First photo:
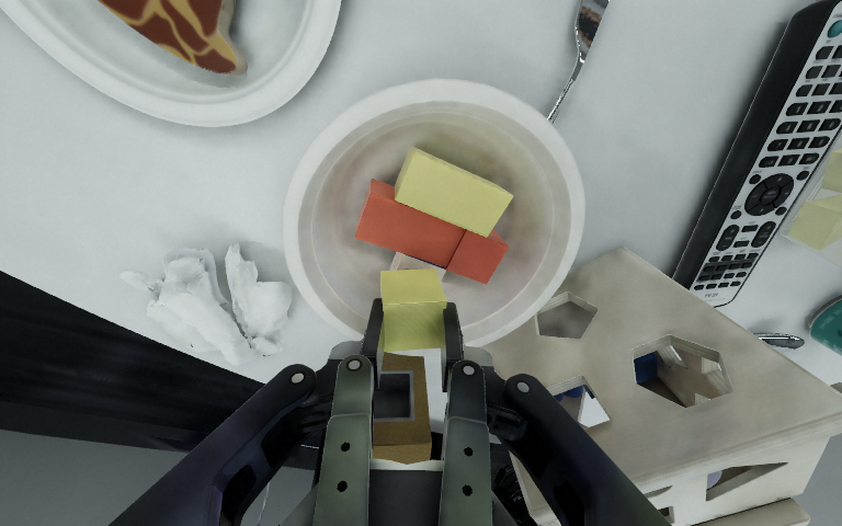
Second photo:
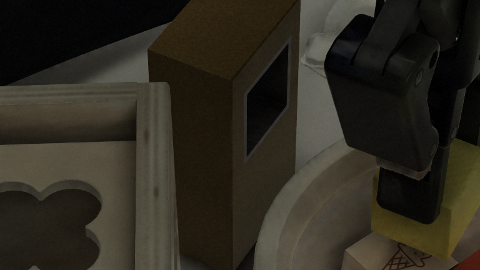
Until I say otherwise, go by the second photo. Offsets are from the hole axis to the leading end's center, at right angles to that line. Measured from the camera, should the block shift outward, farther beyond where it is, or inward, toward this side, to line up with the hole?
Outward
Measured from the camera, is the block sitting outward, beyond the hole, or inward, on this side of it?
Inward
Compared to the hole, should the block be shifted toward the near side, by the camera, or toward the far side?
Toward the far side, 10.1 mm.
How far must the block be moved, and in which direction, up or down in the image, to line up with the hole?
9.6 mm up
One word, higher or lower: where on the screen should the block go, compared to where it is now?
higher
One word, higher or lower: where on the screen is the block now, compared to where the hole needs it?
lower
